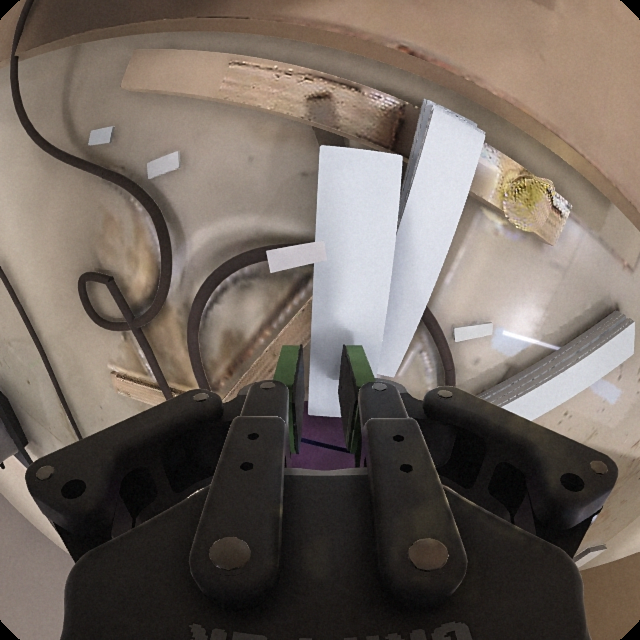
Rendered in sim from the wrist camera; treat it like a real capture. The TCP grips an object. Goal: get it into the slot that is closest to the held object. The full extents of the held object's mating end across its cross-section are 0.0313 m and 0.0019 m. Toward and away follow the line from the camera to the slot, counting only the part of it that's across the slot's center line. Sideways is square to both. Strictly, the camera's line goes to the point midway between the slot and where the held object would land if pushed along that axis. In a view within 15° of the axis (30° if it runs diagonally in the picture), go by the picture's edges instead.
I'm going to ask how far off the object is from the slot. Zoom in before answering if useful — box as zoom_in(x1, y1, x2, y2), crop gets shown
zoom_in(180, 140, 540, 500)
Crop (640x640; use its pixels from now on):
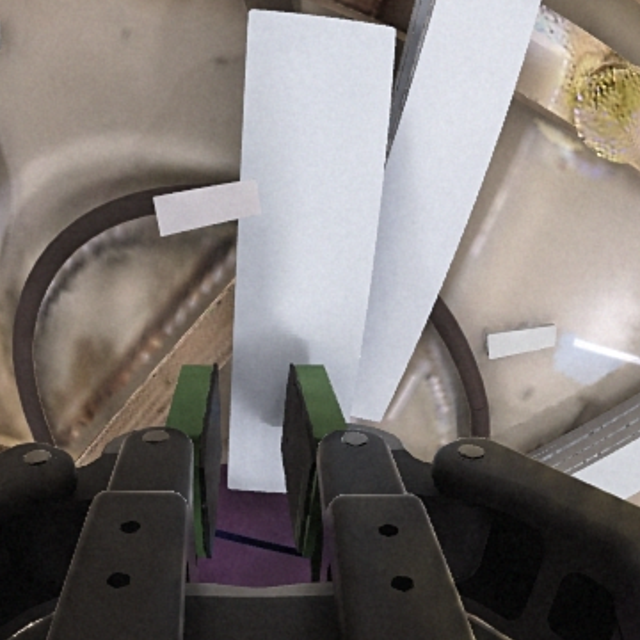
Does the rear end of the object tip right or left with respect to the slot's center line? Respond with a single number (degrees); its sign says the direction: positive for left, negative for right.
16
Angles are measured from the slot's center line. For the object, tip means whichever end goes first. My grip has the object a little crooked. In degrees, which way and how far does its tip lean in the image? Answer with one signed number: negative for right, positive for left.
-16°
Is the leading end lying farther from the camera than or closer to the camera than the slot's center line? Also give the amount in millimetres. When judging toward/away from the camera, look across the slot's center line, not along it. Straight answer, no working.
farther, 14.0 mm
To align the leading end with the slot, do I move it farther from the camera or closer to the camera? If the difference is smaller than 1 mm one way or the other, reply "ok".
closer
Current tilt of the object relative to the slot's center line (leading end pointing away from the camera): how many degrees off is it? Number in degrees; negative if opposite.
-6
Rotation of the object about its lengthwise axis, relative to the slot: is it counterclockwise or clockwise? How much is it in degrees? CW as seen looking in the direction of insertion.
counterclockwise, 2°
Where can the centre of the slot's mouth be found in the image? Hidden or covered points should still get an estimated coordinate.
(267, 545)
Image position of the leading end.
(281, 492)
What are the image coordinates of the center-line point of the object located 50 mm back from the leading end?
(296, 324)
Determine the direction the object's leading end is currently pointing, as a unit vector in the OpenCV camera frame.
[-0.05, 0.95, 0.31]
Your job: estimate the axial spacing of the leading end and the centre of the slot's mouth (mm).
7.6 mm
